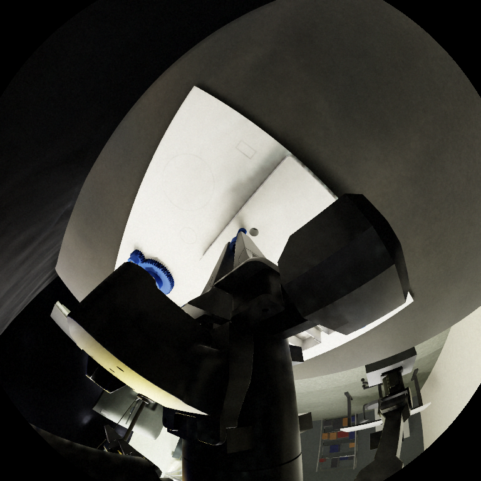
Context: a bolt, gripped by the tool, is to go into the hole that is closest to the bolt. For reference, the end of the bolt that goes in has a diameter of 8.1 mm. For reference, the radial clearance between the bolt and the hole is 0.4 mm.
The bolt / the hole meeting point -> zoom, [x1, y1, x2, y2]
[190, 180, 290, 280]
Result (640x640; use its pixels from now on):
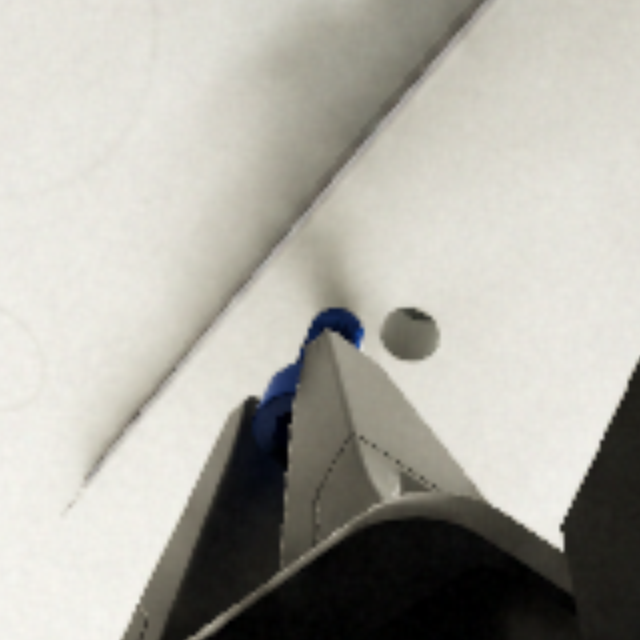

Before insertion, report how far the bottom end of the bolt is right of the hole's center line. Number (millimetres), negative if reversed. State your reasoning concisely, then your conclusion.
Leading end at (337, 330), hole at (409, 334)
Gap along the axis ≈ 2.0 mm
Pushed straight in, it lands at (340, 324)
Its miss has a component of 68.0 px left
Scale that way ≈ 6.67 px/mm
Offset = 68.0 / 6.67 = 10.2 mm
So: -10.2

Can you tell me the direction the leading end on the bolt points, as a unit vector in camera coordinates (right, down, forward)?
[0.18, -0.51, 0.84]

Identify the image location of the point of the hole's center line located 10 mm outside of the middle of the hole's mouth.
(398, 366)

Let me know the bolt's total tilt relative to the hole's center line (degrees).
3
